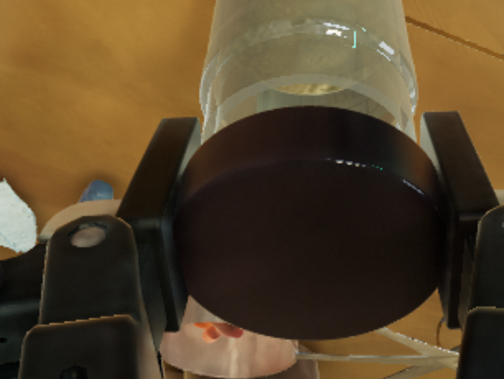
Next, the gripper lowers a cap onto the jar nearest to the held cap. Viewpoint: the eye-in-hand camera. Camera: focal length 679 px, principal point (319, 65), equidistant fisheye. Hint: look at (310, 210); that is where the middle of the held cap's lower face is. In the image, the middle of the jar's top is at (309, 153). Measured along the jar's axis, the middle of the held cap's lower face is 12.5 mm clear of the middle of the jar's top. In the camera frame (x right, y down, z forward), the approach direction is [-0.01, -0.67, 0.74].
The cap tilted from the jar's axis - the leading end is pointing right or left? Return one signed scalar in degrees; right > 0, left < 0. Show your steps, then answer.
Leading end at (310, 210)
10 mm back along its center line: (310, 255)
If it were straight, that would be at (310, 261)
The difference has a component of 0.6 px left
At about 6.4 px/mm, that's 0.6 / 6.4 = 0.1 mm
Its rear end leans asin(0.1 / 10) = 1° that way, so its leading end points right
Answer: 1
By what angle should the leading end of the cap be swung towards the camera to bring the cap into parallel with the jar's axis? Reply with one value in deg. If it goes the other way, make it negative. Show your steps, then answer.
Leading end at (310, 210)
10 mm back along its center line: (310, 255)
If it were straight, that would be at (310, 261)
The difference has a component of 4.9 px towards the camera
At about 3.31 px/mm, that's 4.9 / 3.31 = 1.5 mm
Its rear end leans asin(1.5 / 10) = 9° that way, so its leading end points away from the camera
Answer: 9
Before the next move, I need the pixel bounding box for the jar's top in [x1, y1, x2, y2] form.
[201, 75, 415, 214]
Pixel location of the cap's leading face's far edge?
(310, 290)
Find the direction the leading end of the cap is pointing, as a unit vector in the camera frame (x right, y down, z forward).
[-0.01, -0.55, 0.83]
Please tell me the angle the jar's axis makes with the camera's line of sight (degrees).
50°
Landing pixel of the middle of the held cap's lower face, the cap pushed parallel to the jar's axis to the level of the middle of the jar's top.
(310, 153)
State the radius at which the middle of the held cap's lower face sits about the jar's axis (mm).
0.2 mm
